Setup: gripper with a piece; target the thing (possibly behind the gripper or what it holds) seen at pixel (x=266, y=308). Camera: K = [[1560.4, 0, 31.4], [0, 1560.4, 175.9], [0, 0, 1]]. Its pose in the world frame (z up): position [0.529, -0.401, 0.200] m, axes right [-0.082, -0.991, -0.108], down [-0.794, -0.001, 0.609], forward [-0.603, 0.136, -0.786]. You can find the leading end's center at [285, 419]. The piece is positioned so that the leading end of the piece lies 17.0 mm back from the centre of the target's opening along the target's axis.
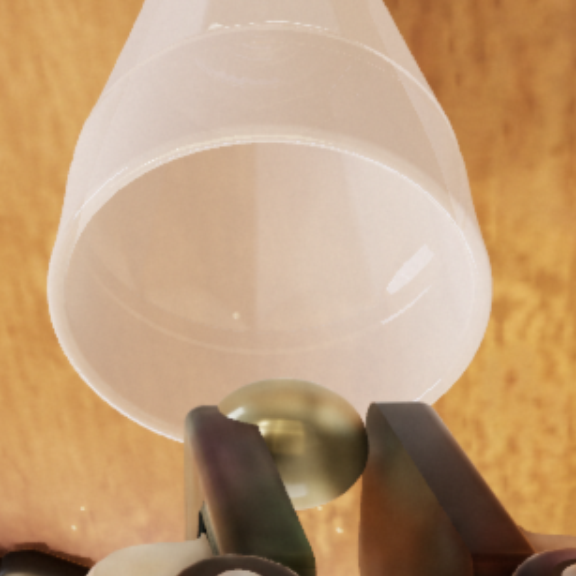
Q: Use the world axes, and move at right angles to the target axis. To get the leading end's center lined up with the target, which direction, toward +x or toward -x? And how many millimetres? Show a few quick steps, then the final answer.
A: Move to the right ≈ -1.9 mm, along [0.03, -1.00, 0.00]
Move further from the camera ≈ -0.6 mm, along [-1.00, -0.03, 0.00]
x: -1.9 × 0.03 + -0.6 × -1.0 = 0.5 mm
So: 0.5 mm +x
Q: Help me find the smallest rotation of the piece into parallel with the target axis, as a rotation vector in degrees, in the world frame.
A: [1, 4, 0]
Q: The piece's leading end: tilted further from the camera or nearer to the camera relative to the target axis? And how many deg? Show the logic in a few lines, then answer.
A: If it were straight, the piece would be seen about 46° from end-on
It's seen about 50° from end-on
Its back end leans 50 - 46 = 4° further from the camera, so its leading end points nearer to the camera
So: 4 degrees nearer
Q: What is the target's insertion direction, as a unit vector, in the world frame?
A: [0.00, 0.00, -1.00]
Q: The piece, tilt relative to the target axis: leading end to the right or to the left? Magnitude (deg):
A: 2 degrees right
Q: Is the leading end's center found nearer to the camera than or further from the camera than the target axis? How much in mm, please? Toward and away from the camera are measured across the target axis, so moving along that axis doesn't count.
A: 0.6 mm further
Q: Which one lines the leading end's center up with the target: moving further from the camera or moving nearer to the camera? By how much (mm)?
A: 0.6 mm nearer
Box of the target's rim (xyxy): [64, 146, 475, 446]
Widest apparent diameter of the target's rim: 411 px
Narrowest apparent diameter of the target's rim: 301 px
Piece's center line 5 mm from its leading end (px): [285, 456]
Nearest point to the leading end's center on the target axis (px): [267, 415]
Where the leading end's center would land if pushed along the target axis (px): [282, 311]
